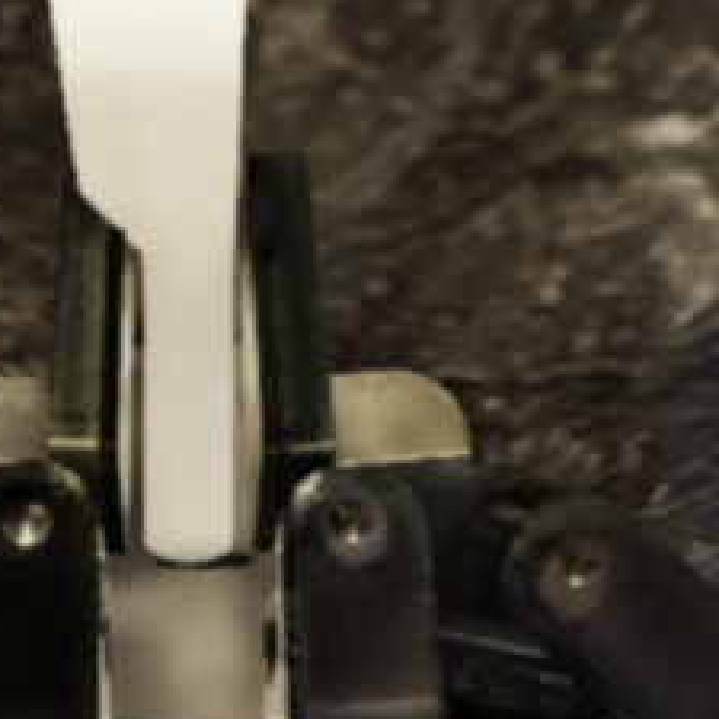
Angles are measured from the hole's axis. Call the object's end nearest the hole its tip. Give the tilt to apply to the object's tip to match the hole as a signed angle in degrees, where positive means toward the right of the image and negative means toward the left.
+2°
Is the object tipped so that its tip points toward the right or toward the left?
Its tip points toward the left.
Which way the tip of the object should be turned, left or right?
It should be turned to the right.
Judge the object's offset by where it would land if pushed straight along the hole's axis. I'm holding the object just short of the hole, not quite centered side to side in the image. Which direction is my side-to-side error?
Leftward.
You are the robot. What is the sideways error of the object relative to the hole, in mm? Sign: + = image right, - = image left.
-2.1 mm
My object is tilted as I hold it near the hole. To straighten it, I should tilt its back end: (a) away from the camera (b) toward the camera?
a
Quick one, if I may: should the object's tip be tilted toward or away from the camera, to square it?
Toward
